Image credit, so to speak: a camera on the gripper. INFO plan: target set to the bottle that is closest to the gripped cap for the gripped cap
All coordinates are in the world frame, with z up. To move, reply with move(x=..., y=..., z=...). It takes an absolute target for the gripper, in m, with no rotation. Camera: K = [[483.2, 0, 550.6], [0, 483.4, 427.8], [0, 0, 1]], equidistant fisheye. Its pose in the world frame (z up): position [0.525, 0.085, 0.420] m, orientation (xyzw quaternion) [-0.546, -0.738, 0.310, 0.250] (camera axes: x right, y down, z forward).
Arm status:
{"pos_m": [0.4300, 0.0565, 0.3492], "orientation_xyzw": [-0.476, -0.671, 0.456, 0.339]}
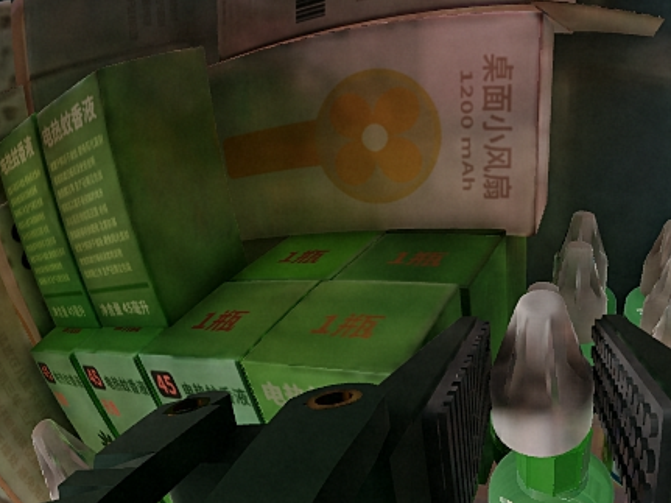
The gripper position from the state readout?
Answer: [0.4300, 0.0565, 0.3492]

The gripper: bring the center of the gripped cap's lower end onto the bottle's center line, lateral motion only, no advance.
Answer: move(x=0.4289, y=0.0599, z=0.3492)
